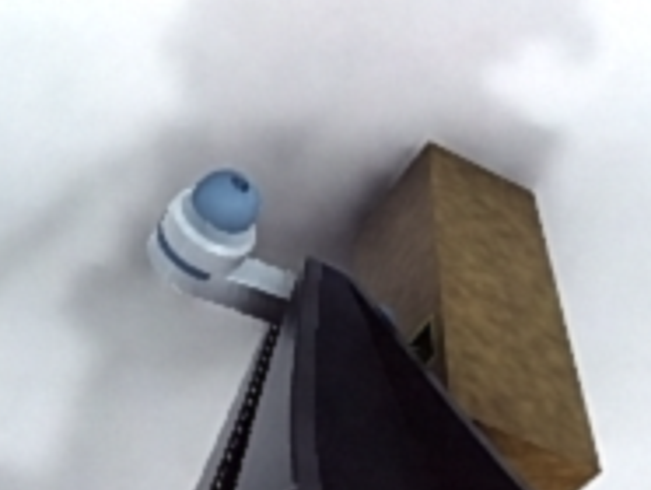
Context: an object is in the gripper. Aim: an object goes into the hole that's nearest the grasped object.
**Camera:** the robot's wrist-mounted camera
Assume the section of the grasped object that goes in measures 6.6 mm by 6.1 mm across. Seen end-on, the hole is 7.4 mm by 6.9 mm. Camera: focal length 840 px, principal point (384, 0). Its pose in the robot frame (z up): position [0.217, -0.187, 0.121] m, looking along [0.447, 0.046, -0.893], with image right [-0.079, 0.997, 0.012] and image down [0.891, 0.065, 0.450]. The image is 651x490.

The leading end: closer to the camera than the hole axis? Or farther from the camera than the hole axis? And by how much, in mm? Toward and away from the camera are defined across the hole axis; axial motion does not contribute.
Farther, 1.9 mm

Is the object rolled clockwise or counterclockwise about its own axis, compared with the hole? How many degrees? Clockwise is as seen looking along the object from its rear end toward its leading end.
Hard to tell from this view: probably between 24.0° clockwise and 14.0° counterclockwise. A closer look or another angle would help.

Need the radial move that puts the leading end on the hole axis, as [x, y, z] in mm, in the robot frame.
[-1.3, 0.7, 1.2]

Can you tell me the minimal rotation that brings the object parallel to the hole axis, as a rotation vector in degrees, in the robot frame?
[3, -1, 2]

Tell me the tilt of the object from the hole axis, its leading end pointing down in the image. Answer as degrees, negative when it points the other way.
-0.8

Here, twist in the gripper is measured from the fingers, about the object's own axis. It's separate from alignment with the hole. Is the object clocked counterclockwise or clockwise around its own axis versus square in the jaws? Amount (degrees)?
Hard to tell from this view: probably between 9.0° clockwise and 29.0° counterclockwise. I'd look again from closer, or from another side.

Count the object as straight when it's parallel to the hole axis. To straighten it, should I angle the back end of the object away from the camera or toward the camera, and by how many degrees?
Away from the camera, 3.3 degrees

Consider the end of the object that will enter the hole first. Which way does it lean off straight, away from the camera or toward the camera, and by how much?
Away from the camera, 3.3°

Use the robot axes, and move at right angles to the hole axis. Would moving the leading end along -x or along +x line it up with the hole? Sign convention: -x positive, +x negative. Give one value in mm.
1.3

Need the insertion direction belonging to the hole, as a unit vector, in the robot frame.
[0.45, 0.89, 0.00]

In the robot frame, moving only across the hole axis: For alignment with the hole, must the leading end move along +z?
Yes
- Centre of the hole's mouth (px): (420, 350)
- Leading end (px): (385, 336)
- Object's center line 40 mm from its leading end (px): (162, 246)
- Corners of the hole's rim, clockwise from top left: (430, 319), (433, 356), (410, 381), (408, 344)
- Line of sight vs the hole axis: 64.3°
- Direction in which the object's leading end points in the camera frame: [0.84, 0.46, 0.30]
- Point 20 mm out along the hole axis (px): (313, 304)
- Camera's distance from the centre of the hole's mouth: 14.9 cm
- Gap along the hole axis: 5.8 mm
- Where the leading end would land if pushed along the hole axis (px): (415, 349)
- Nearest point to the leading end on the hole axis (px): (390, 337)
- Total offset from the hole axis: 2.0 mm
